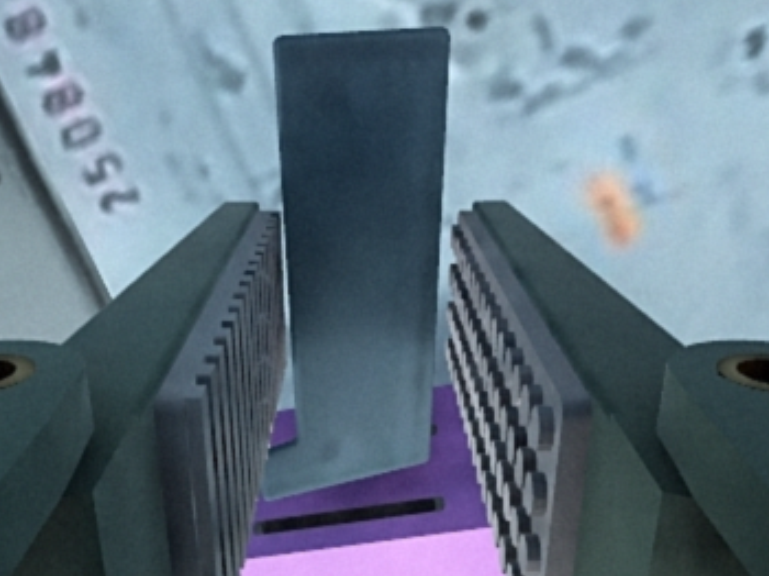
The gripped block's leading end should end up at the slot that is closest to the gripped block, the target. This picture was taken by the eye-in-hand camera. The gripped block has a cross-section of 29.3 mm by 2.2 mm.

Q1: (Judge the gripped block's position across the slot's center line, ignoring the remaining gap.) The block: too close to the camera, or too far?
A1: Too close

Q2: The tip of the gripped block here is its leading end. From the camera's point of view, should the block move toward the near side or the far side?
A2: Toward the far side.

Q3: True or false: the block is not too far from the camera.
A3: True

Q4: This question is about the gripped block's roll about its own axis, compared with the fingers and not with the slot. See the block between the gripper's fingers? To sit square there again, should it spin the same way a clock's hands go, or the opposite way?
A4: It should spin the same way as a clock's hands, by 24°.

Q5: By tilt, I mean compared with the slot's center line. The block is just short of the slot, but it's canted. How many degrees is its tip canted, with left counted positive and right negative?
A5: +16°

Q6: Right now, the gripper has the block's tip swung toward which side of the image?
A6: Left

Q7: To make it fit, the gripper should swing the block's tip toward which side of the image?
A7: Right

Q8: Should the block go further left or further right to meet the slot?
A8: left

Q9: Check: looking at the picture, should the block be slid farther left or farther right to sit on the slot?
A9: Farther left

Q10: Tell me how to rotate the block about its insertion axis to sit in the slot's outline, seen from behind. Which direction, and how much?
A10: Clockwise, 25 degrees

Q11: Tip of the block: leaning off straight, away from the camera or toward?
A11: Toward
